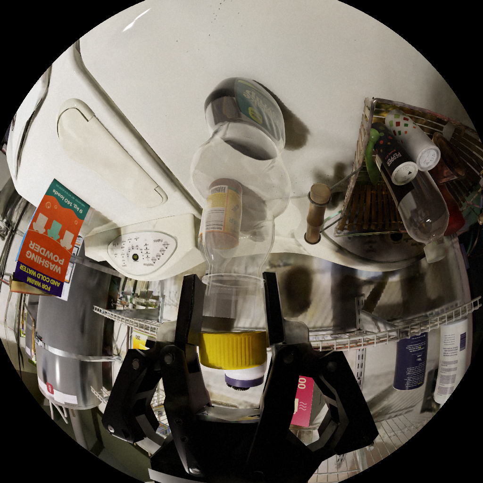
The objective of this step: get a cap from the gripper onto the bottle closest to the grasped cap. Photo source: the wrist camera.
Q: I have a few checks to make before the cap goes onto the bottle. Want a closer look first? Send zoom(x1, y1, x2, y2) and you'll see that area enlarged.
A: zoom(180, 290, 280, 390)
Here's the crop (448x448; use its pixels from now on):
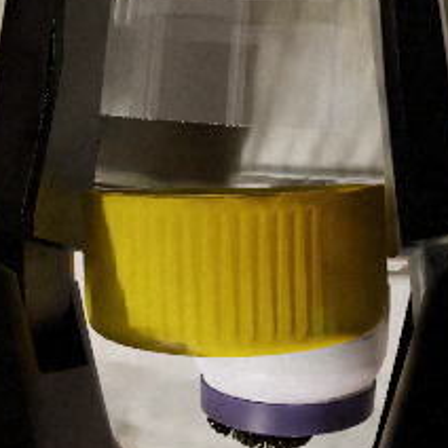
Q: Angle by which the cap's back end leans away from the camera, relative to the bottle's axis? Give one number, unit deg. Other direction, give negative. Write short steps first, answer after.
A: Leading end at (232, 190)
10 mm back along its center line: (235, 273)
If it were straight, that would be at (227, 272)
The difference has a component of 0.9 px towards the camera
At about 1.51 px/mm, that's 0.9 / 1.51 = 0.6 mm
Its back end leans asin(0.6 / 10) = 3° that way, so its leading end points away from the camera
=> -3
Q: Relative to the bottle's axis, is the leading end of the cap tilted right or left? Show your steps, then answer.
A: Leading end at (232, 190)
10 mm back along its center line: (235, 273)
If it were straight, that would be at (227, 272)
The difference has a component of 7.9 px right
At about 8.76 px/mm, that's 7.9 / 8.76 = 0.9 mm
Its back end leans asin(0.9 / 10) = 5° that way, so its leading end points left
=> Left
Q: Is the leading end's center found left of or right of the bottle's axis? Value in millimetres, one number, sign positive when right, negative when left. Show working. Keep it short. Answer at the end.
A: Leading end at (232, 190), bottle at (232, 126)
Gap along the axis ≈ 7.7 mm
Pushed straight on, it lands at (236, 126)
Its miss has a component of 4.6 px right
Scale that way ≈ 8.82 px/mm
Offset = 4.6 / 8.82 = 0.5 mm
=> 0.5
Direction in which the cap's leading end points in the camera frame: [-0.04, -0.88, 0.46]
